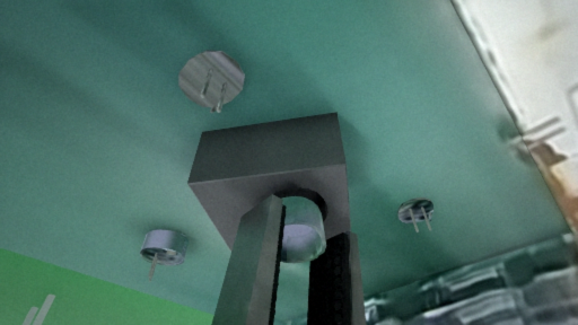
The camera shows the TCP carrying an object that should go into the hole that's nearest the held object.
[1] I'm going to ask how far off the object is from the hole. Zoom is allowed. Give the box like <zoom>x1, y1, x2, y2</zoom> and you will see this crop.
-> <zoom>220, 150, 370, 300</zoom>
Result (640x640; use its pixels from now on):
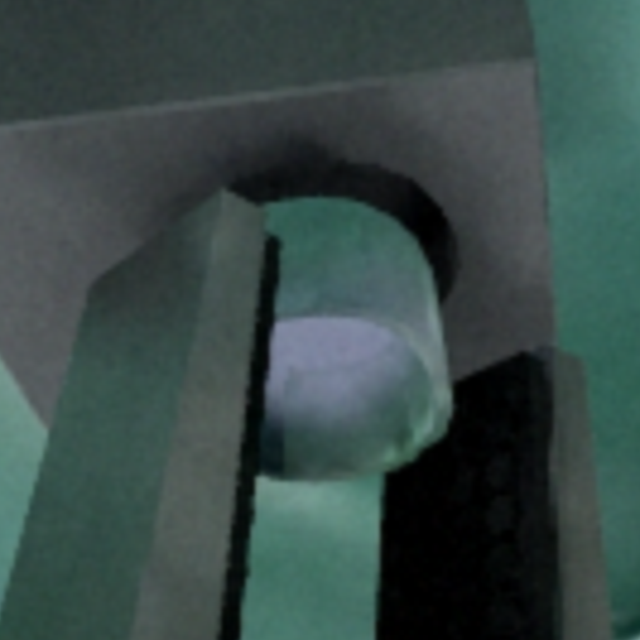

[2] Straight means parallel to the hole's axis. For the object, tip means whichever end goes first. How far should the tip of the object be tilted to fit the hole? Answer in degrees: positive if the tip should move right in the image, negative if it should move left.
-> +2°

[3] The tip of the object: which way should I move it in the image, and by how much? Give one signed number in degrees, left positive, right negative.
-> -2°

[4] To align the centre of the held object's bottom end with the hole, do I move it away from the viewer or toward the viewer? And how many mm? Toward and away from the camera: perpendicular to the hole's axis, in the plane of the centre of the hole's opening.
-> away, 0.8 mm

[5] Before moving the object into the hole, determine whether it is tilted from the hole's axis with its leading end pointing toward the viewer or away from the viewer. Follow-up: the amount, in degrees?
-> away, 5 deg

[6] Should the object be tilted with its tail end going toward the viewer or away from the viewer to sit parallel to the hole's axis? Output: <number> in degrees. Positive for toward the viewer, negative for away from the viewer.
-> -5

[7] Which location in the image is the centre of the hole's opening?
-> [328, 256]

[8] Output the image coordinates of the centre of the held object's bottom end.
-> [313, 286]

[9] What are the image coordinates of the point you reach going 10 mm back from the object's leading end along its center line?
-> [318, 374]

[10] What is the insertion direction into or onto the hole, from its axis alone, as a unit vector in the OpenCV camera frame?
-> [0.00, -0.72, 0.69]

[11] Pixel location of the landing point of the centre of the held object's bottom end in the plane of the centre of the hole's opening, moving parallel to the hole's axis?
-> [312, 251]

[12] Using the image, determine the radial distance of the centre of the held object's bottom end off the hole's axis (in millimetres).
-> 1.7 mm
